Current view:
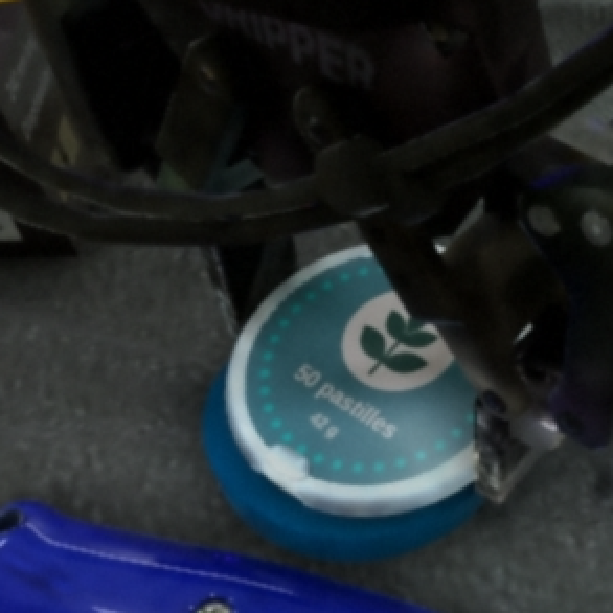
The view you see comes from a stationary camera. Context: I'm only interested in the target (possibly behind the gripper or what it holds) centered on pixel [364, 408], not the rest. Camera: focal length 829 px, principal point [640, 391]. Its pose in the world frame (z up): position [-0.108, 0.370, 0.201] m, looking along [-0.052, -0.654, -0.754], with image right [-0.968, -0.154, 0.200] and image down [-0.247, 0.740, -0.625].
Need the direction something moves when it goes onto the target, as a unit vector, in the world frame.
[0.00, 0.00, -1.00]
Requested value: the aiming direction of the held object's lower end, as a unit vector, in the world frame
[-0.14, -0.25, -0.96]
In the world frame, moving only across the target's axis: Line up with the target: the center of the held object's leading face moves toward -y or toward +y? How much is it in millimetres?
+y, 3 mm
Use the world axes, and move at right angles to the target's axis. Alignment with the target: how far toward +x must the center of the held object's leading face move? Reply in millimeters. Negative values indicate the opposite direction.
5
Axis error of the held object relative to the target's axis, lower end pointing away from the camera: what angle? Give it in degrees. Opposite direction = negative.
10
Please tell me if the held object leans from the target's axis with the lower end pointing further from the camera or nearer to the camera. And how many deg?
further, 10°
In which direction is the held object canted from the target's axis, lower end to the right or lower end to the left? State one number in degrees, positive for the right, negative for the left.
13
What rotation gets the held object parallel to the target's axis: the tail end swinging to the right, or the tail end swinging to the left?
right
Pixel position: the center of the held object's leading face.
[386, 371]
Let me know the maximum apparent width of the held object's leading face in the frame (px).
315 px
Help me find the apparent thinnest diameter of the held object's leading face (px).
261 px
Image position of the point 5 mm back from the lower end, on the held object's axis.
[381, 362]
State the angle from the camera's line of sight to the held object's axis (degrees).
32°
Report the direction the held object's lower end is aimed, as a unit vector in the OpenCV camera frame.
[-0.02, 0.45, 0.89]
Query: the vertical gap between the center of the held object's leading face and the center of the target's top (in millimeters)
14 mm
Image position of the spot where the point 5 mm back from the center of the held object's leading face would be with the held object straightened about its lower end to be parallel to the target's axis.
[385, 358]
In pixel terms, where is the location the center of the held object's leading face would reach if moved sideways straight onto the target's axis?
[361, 375]
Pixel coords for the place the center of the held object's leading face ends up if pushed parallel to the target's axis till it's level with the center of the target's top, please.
[387, 404]
